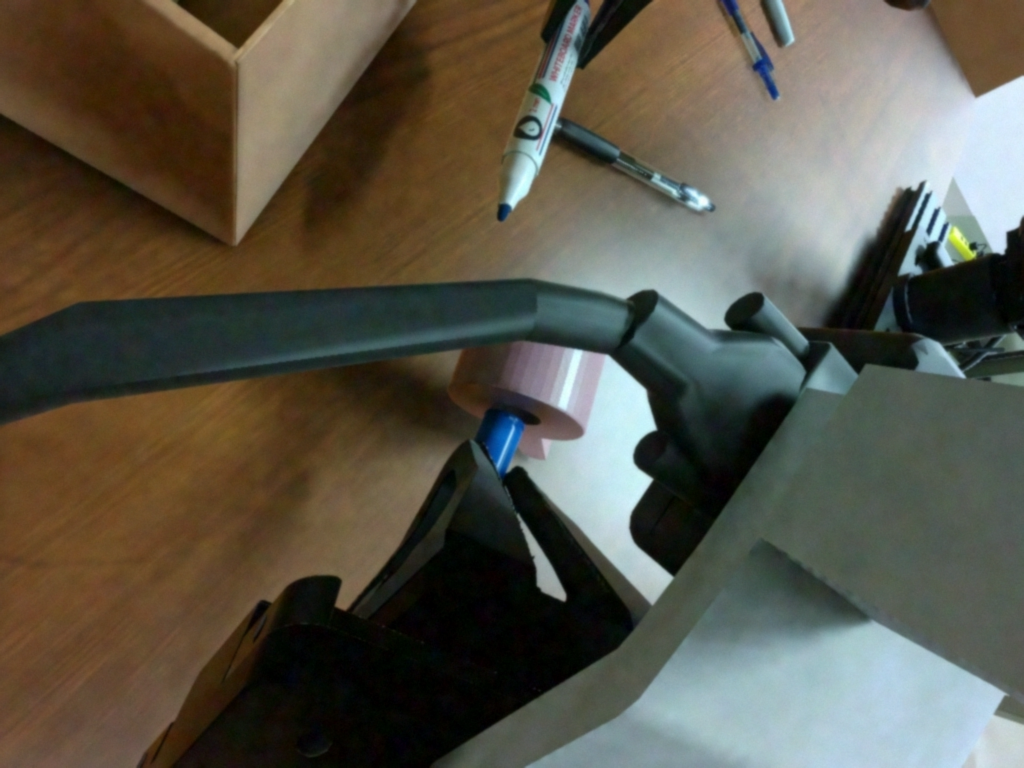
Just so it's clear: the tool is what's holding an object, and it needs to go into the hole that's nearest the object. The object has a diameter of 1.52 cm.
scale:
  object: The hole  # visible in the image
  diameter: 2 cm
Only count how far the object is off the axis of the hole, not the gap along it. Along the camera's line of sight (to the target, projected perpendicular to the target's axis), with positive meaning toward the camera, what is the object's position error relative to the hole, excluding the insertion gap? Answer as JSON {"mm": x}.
{"mm": 4.2}

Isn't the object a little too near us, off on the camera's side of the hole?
Yes

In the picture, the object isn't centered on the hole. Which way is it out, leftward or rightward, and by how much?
Leftward, 2.8 mm

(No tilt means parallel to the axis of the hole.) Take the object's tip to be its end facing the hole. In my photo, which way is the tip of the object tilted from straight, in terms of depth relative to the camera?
Away from the camera

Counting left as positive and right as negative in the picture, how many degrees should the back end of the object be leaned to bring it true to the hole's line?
-4°
